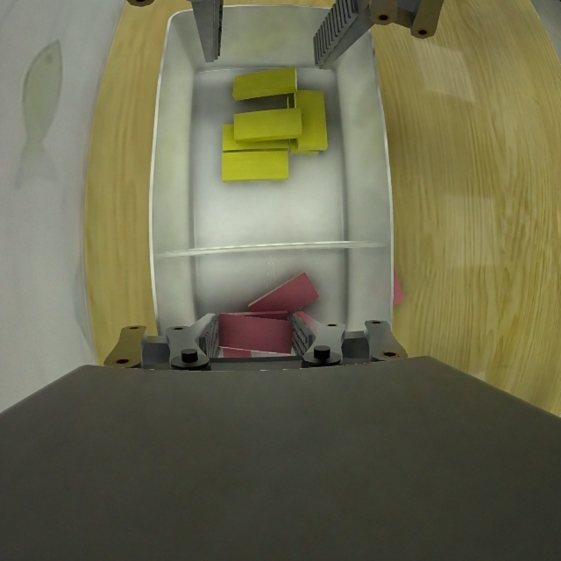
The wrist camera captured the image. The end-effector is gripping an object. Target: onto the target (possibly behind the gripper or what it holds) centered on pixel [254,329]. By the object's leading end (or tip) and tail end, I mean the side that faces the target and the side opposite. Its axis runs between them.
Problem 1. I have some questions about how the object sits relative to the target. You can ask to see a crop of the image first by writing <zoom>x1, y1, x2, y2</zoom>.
<zoom>170, 270, 300, 400</zoom>
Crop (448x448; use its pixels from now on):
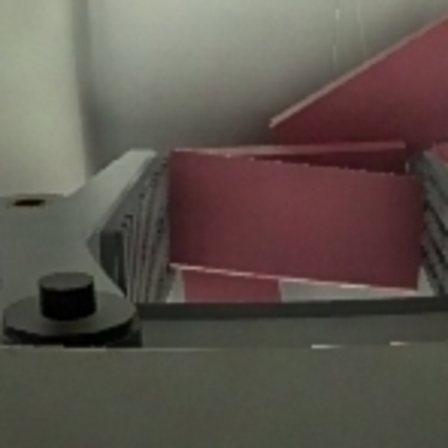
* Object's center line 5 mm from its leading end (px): (292, 222)

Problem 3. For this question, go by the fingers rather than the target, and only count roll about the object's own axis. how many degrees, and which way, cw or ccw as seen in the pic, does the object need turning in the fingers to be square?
8° ccw

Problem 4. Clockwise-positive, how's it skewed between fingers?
+8°
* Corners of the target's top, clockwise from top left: (169, 157), (408, 147), (410, 248), (178, 257)

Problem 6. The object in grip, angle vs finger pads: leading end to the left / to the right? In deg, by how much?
0°

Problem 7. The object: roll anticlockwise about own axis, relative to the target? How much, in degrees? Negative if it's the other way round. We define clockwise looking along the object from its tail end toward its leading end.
-9

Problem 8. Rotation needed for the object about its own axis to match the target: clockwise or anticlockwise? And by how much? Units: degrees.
Anticlockwise, 9°
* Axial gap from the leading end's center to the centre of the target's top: 13 mm
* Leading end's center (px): (292, 225)
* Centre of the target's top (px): (291, 204)
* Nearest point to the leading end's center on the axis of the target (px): (290, 225)
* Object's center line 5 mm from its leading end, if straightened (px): (292, 234)

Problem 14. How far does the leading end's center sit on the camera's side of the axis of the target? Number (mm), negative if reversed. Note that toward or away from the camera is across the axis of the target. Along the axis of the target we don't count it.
0
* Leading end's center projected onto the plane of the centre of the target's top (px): (293, 204)
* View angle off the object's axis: 7°

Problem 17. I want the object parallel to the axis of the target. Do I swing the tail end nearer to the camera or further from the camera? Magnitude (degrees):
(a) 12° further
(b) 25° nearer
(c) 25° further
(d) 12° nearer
c

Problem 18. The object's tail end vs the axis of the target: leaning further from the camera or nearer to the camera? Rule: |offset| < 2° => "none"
Nearer
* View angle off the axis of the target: 17°
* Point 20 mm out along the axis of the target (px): (289, 237)
